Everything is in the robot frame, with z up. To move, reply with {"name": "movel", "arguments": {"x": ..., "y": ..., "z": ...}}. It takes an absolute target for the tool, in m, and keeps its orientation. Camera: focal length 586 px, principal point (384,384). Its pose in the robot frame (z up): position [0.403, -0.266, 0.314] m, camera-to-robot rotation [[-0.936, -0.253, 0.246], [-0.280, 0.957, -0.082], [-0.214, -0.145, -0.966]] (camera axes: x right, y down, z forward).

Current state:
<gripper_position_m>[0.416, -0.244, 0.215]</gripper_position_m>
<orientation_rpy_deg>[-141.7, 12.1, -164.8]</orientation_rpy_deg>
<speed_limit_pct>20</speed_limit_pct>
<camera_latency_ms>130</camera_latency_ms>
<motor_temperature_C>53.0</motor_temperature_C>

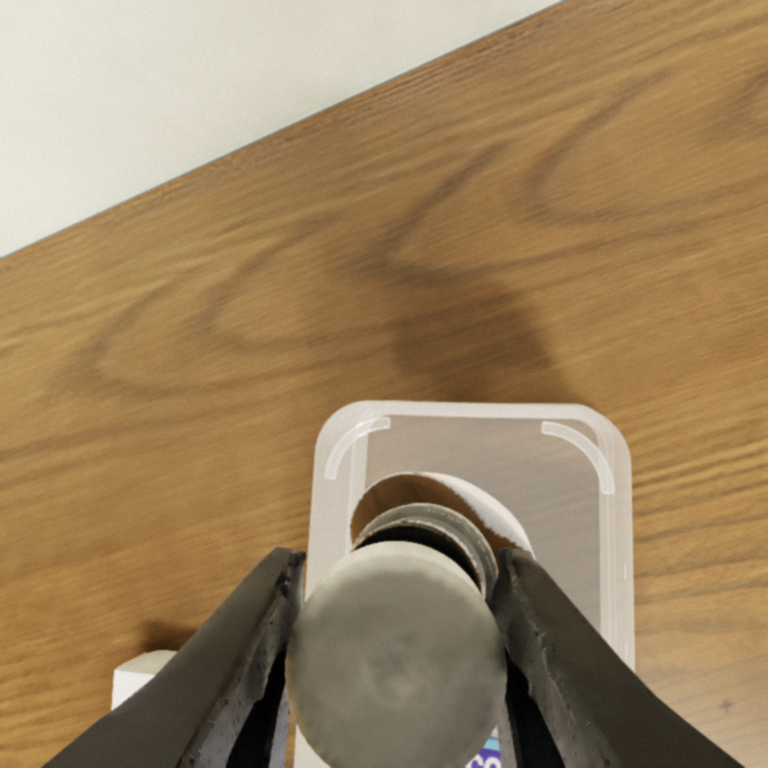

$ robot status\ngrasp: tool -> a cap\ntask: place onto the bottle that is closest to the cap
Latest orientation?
[-141.7, 12.1, -164.8]
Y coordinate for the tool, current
-0.244 m
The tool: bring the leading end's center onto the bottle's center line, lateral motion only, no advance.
{"name": "movel", "arguments": {"x": 0.417, "y": -0.249, "z": 0.215}}
